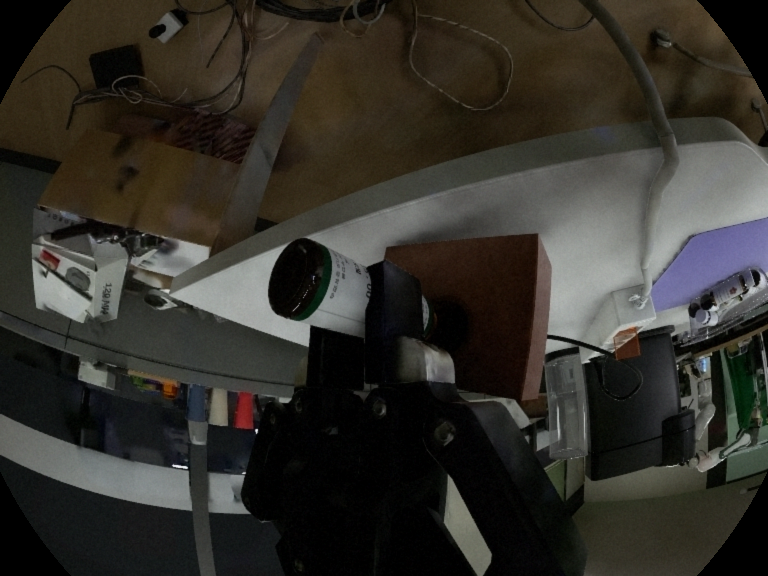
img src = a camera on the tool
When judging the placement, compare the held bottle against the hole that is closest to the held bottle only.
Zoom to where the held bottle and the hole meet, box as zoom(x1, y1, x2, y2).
zoom(180, 120, 500, 440)
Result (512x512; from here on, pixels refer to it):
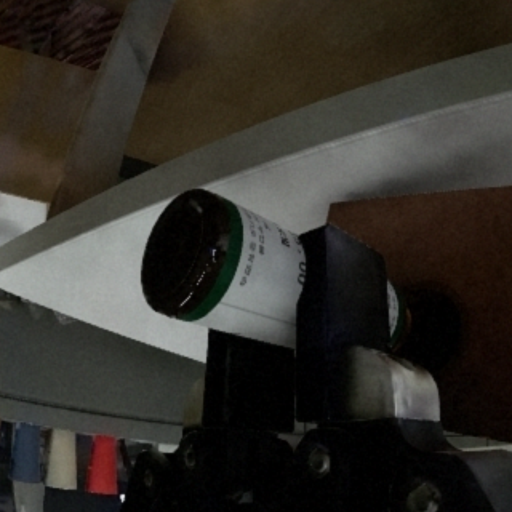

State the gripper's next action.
Shift the held bottle 2 mm up in the image and 5 mm toward the camera. Then guide it straight in.

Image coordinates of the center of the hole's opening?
(420, 332)

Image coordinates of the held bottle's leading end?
(386, 325)

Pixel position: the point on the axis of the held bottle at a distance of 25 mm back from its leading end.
(331, 306)

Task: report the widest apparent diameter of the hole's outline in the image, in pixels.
89

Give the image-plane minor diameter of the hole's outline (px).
76

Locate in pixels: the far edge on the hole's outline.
(386, 317)

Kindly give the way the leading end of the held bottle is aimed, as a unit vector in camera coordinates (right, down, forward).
[0.63, 0.28, 0.72]

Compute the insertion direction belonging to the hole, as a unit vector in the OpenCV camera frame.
[0.63, 0.31, 0.71]

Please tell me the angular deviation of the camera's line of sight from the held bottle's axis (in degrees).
34

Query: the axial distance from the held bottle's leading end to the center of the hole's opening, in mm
10

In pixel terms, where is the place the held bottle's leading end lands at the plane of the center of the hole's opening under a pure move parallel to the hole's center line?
(405, 333)

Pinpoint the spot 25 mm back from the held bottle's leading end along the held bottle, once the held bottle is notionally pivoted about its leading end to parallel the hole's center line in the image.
(332, 302)
